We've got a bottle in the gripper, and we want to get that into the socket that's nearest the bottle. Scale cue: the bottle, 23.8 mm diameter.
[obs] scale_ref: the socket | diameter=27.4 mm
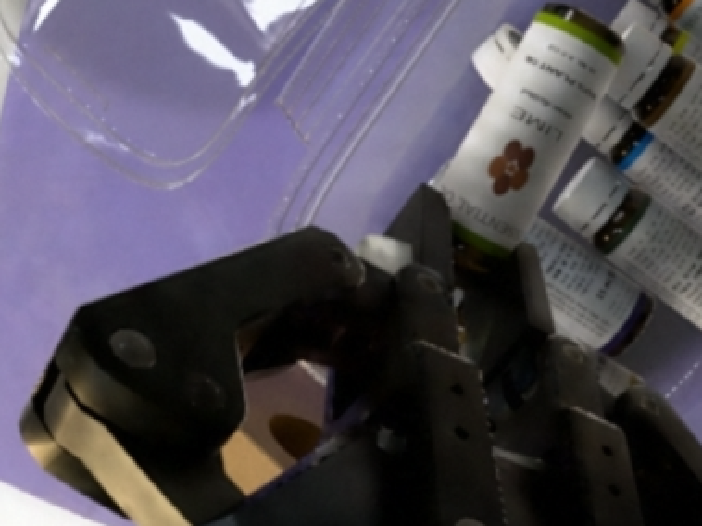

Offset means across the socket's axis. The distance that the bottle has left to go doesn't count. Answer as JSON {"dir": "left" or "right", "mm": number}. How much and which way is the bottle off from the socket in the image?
{"dir": "right", "mm": 1.5}
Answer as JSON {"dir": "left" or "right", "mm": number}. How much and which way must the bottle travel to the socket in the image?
{"dir": "left", "mm": 1.5}
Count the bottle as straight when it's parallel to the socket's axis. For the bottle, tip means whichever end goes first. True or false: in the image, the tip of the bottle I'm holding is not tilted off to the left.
True
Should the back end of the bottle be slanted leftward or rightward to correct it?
It should be slanted rightward.
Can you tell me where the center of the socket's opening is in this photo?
x=315, y=447
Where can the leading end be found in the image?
x=442, y=274
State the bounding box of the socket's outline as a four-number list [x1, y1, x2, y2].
[268, 413, 362, 482]
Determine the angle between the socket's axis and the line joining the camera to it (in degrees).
67
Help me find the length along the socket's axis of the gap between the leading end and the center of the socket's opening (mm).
56.5
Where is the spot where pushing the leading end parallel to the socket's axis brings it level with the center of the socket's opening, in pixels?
x=318, y=454
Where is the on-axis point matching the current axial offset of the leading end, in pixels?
x=437, y=270
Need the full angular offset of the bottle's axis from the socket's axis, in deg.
2
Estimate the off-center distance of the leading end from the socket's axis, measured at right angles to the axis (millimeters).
3.0
